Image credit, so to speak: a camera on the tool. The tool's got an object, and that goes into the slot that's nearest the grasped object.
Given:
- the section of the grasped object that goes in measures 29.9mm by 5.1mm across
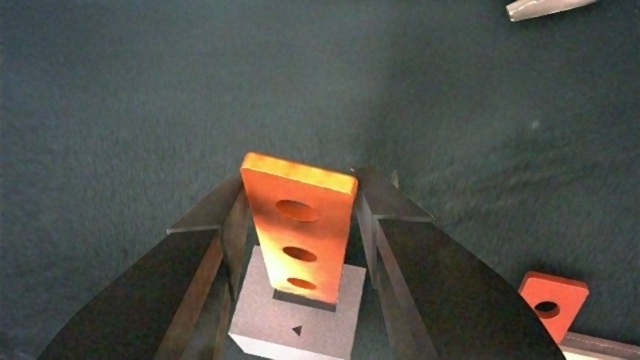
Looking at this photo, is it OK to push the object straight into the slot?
Not yet. Roll the object 2.4 deg counterclockwise, as seen from its back end. Then slide it straight in.
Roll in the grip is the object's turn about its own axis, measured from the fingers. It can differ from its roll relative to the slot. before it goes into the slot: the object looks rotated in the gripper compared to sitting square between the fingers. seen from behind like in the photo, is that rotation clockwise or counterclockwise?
clockwise
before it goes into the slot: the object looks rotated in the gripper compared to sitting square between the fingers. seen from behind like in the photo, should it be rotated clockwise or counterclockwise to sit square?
counterclockwise
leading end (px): (304, 290)
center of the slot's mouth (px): (305, 299)
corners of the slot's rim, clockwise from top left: (275, 286), (337, 299), (335, 312), (272, 298)
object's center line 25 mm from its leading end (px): (304, 273)
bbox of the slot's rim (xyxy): [272, 286, 337, 312]
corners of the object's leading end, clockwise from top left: (275, 276), (337, 293), (335, 304), (272, 287)
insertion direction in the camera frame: [0.00, 0.47, 0.88]
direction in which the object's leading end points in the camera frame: [-0.02, 0.48, 0.88]
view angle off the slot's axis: 14.4 deg
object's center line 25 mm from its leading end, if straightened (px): (303, 273)
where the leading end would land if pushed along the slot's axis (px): (305, 299)
